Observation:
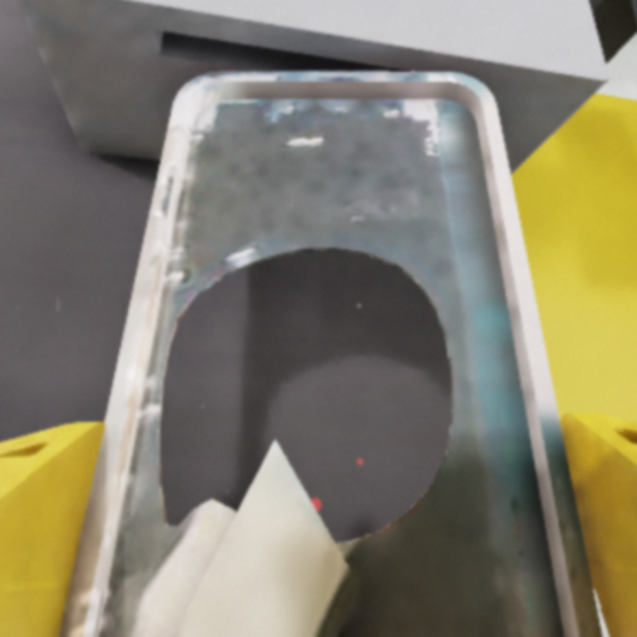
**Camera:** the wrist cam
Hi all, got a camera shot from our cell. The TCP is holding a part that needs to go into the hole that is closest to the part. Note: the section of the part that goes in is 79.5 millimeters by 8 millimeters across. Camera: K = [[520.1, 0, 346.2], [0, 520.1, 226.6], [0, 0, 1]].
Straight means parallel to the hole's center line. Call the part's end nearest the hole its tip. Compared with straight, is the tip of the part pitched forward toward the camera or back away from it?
The tip is pitched back away from the camera.
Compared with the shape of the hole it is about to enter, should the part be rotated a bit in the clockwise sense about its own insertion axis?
Yes
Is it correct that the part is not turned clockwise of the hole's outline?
Yes
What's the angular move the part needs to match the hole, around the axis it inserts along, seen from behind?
12 degrees clockwise
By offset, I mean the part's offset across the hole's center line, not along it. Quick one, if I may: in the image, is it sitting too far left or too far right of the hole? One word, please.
right
